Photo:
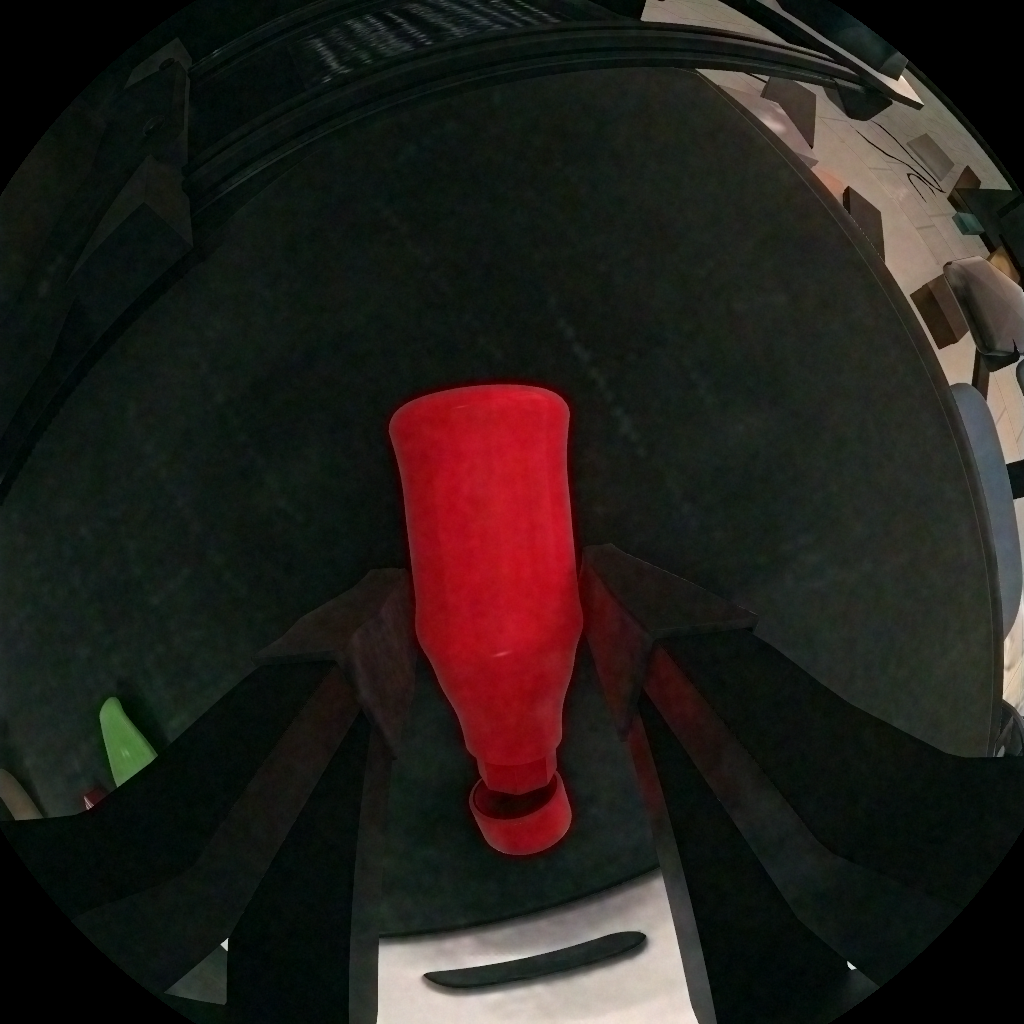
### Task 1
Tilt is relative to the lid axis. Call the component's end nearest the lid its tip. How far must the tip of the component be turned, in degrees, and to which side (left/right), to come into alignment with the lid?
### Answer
9 degrees, right
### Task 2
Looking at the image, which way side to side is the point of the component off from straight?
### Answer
Left
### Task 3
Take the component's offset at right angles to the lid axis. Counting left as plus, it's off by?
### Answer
-2.0 mm
